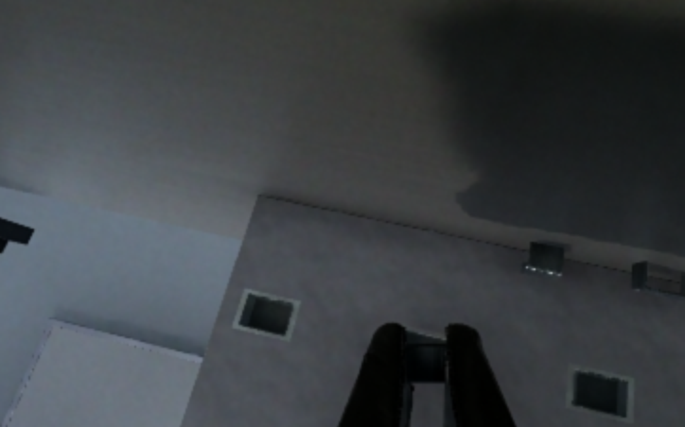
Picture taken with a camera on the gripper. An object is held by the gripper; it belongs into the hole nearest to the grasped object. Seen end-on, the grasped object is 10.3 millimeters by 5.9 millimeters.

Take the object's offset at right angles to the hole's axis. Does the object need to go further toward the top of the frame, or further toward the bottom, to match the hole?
Further toward the top
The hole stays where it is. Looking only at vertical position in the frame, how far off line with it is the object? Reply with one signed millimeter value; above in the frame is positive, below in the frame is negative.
-1.8 mm
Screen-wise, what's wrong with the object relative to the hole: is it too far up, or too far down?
It's too far down on the screen.
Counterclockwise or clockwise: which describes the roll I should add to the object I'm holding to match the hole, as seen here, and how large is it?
Clockwise, 12.0°.
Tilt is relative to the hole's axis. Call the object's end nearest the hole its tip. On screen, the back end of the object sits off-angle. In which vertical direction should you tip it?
Up
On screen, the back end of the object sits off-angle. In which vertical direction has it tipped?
Down
